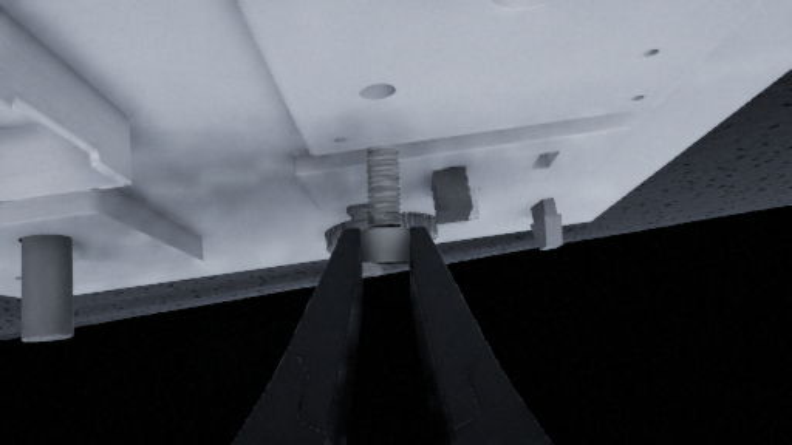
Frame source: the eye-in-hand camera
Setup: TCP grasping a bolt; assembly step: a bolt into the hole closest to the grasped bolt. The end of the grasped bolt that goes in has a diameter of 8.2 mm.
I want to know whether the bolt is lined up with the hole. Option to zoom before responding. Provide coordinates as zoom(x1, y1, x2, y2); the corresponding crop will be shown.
zoom(220, 10, 480, 270)
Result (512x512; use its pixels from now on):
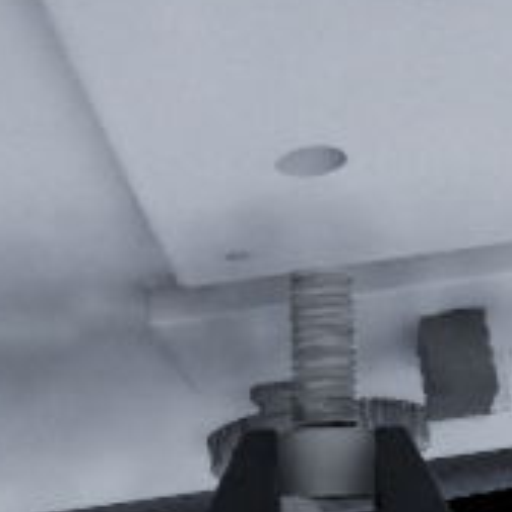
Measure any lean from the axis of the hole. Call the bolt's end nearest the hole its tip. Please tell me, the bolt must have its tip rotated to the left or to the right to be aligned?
To the left.
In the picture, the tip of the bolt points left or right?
right
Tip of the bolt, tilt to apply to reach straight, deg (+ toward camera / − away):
-5.6°
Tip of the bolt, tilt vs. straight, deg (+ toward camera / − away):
5.6°
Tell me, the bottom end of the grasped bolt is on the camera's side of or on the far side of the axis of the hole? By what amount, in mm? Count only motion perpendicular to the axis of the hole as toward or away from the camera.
Far side, 1 mm
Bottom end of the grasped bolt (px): x=321, y=275
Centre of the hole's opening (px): x=311, y=163
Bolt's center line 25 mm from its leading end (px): x=326, y=472
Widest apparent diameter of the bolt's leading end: 65 px
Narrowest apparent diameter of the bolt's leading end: 16 px
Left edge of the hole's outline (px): x=276, y=168
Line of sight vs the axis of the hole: 64.7°
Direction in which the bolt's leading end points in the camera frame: [-0.03, -0.99, 0.13]
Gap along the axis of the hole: 15 mm
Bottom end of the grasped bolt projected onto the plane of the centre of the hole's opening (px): x=305, y=167
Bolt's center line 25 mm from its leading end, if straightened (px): x=348, y=467
